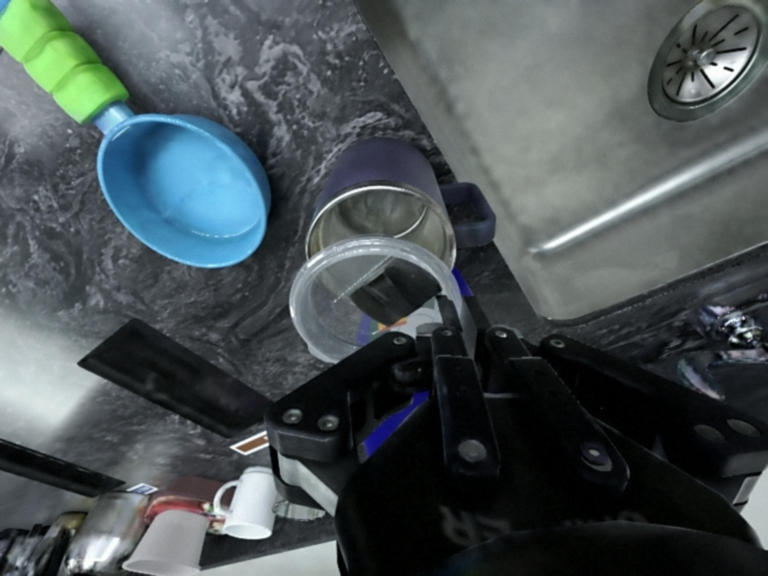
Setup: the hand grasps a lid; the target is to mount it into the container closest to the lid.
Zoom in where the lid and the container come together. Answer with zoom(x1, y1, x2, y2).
zoom(270, 160, 500, 390)
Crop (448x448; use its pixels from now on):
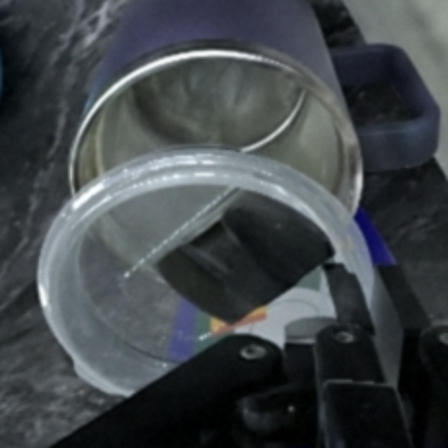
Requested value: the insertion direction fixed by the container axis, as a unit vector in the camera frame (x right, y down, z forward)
[0.01, -0.62, 0.78]
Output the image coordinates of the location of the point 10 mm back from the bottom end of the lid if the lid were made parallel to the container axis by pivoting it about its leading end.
(206, 289)
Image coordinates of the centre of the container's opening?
(215, 191)
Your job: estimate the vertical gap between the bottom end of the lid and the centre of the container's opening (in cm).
2.50 cm
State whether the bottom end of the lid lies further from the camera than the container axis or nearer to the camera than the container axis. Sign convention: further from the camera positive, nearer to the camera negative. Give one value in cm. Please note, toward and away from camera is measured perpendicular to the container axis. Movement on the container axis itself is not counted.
0.88
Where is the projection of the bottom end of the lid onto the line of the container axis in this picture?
(214, 241)
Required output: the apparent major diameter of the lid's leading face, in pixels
276 px
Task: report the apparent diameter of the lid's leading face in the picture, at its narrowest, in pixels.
217 px
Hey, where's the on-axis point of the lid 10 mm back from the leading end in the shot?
(206, 288)
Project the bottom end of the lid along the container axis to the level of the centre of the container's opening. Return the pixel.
(209, 214)
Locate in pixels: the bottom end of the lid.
(207, 265)
